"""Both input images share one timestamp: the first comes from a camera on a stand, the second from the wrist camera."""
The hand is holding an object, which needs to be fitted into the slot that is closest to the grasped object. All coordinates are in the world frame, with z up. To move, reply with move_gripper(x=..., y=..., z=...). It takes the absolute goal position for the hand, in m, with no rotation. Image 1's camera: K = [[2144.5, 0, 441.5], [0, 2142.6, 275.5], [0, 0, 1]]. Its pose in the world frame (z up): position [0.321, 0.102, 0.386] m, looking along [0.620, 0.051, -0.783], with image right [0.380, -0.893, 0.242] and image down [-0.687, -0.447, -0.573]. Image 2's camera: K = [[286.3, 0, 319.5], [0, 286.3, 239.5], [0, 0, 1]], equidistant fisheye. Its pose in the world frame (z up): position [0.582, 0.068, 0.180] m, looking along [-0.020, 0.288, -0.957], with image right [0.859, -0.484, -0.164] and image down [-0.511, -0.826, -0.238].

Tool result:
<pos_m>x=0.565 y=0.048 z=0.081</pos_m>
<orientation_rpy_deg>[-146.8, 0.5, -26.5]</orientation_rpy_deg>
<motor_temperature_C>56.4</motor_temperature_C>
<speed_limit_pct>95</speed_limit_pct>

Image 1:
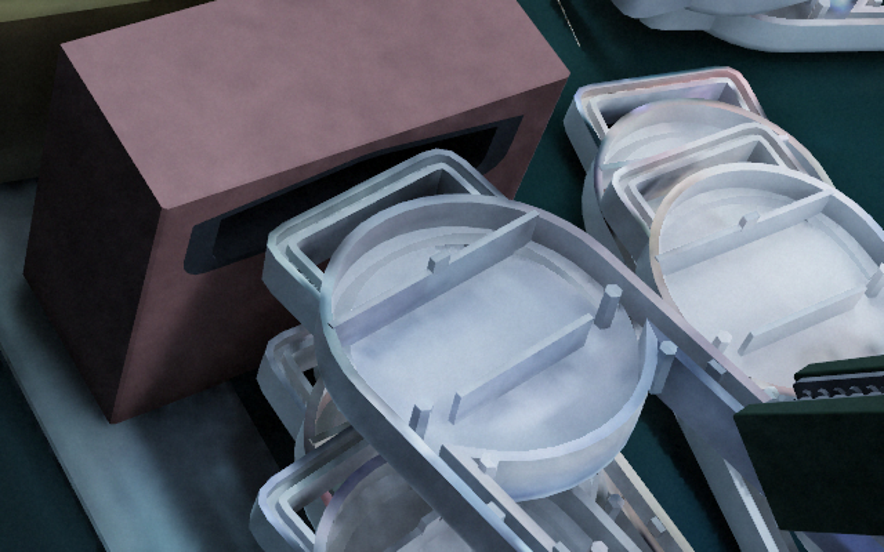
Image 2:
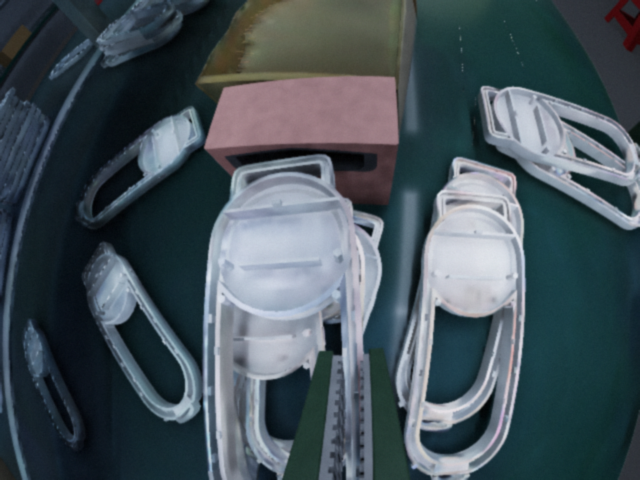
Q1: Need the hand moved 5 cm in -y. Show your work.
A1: Now at x=0.565 y=0.048 z=0.081
Move by x=0.000 y=-0.050 z=0.000
x: 0.565 + 0.000 = 0.565
y: 0.048 - 0.050 = -0.002
z: 0.081 + 0.000 = 0.081
Final answer: move_gripper(x=0.565, y=-0.002, z=0.081)
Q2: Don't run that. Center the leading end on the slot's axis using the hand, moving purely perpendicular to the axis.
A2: move_gripper(x=0.570, y=0.045, z=0.077)
